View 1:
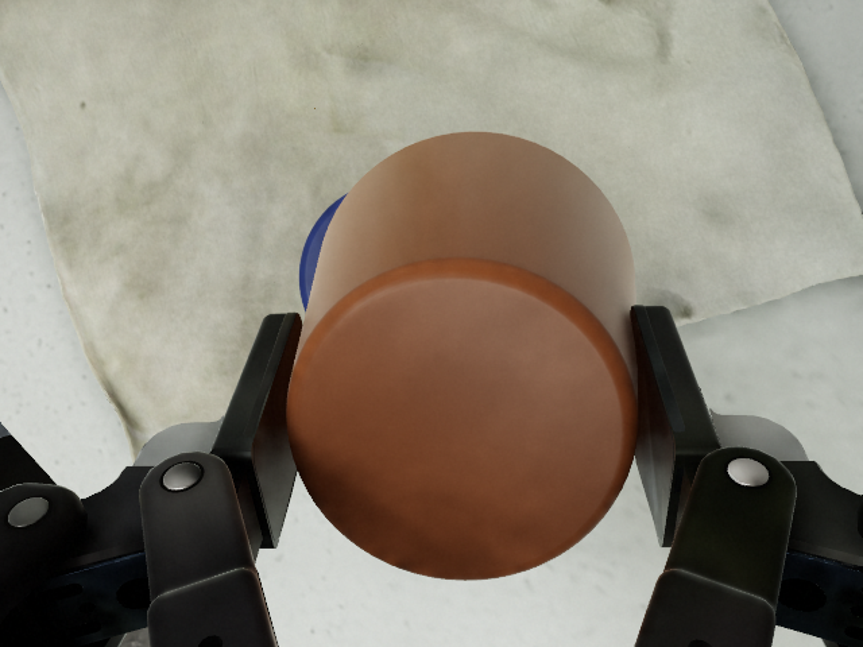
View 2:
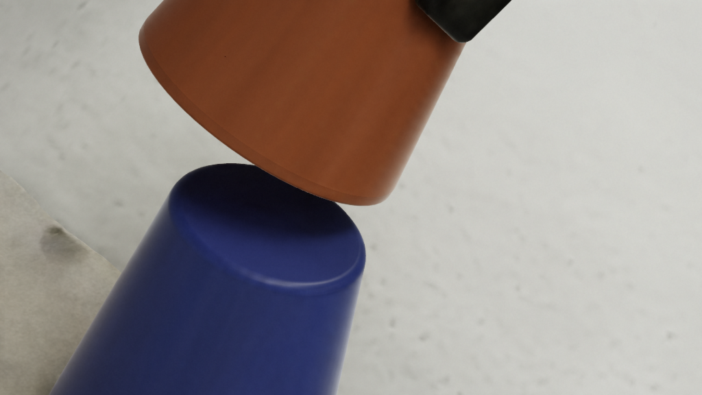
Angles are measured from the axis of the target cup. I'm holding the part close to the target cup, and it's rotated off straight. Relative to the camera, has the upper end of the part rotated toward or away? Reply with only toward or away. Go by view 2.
away

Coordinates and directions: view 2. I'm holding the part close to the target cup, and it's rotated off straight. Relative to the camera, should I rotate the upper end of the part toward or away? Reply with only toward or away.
toward

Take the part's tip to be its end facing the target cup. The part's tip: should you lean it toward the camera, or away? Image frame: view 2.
away

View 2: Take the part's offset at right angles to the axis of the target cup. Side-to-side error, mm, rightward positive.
-11 mm

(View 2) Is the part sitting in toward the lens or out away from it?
out

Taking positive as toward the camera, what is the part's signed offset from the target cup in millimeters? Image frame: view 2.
-20 mm

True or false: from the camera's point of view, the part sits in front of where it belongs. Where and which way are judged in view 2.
False

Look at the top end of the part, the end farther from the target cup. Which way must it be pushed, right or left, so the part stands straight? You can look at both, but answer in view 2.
Left

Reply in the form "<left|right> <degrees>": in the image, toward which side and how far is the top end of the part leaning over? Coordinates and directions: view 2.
right 13
